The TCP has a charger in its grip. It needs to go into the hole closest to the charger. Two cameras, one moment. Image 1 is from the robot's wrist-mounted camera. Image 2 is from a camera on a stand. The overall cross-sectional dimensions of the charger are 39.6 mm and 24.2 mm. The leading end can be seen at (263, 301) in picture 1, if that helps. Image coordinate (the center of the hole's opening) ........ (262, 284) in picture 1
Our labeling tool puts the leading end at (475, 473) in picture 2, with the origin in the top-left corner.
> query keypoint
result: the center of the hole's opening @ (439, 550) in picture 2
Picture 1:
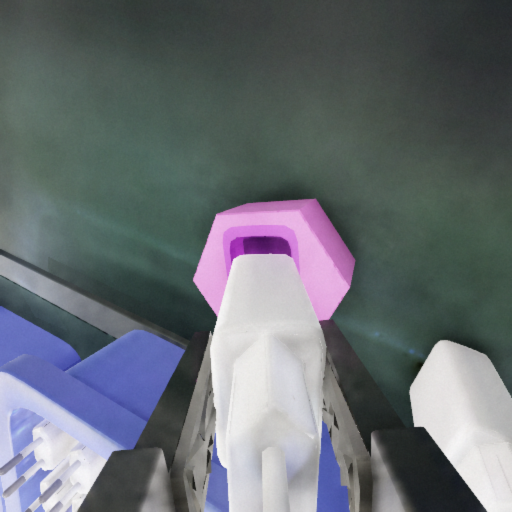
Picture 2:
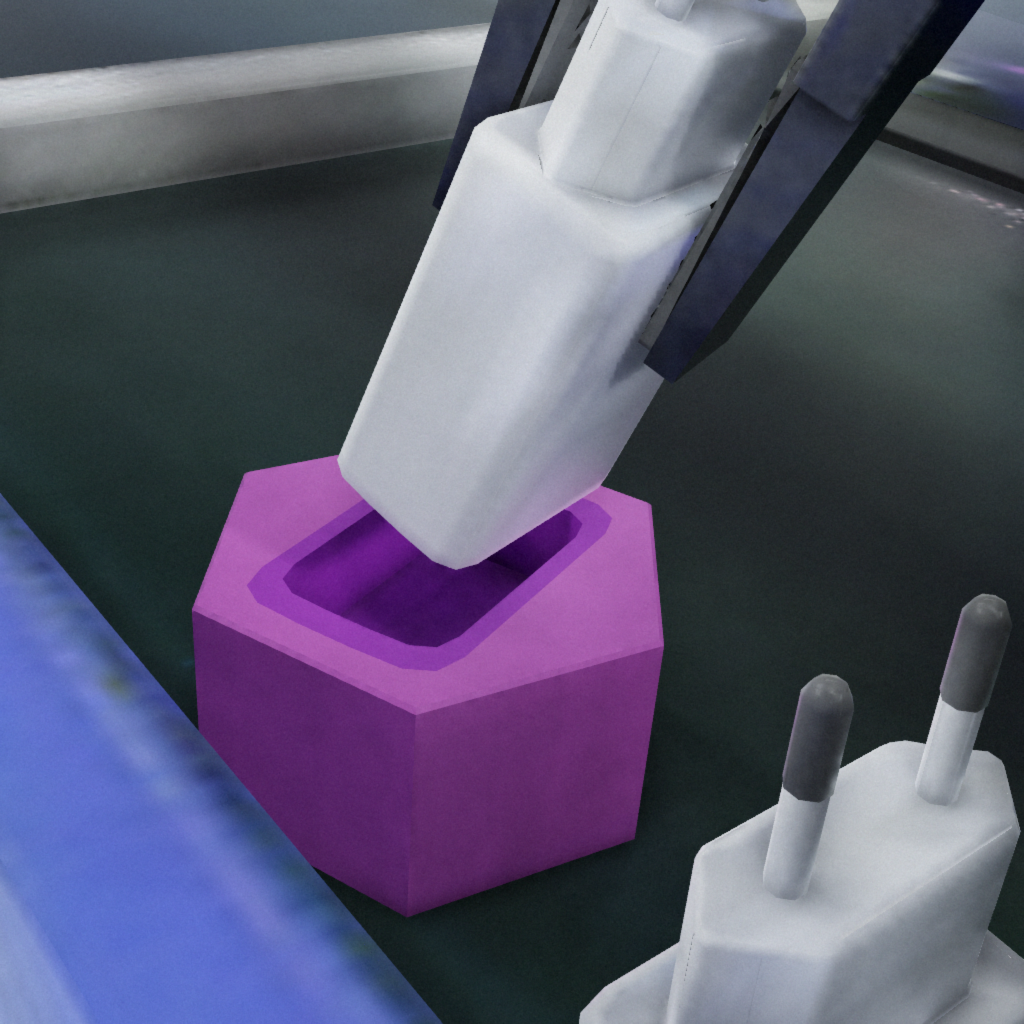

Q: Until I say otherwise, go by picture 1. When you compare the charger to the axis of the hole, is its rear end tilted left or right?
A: Right
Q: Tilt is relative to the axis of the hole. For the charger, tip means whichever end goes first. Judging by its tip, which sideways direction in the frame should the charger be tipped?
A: Right
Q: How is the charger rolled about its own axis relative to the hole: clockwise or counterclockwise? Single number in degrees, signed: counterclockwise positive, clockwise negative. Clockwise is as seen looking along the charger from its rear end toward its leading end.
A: -5
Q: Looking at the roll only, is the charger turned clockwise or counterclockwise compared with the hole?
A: Clockwise
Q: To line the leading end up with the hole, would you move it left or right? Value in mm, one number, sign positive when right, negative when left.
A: -6.1
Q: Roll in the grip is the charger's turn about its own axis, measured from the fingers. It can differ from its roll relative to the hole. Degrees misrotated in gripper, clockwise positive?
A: +5°
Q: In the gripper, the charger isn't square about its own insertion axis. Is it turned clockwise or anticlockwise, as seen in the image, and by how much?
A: clockwise, 5°
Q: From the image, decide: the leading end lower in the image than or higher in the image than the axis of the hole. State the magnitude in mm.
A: Lower, 0.1 mm
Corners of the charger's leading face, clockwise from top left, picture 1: (230, 253), (295, 252), (293, 344), (234, 345)
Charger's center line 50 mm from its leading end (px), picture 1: (267, 392)
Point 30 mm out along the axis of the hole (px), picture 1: (234, 315)
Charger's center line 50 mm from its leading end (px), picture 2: (623, 180)
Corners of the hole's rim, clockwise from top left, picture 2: (266, 583), (442, 462), (595, 519), (434, 658)
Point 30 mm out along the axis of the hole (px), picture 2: (448, 367)
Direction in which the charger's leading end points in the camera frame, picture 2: [-0.37, 0.67, 0.64]
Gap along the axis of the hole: 15.7 mm
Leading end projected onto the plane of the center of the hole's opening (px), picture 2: (470, 566)
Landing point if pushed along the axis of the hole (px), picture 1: (275, 286)
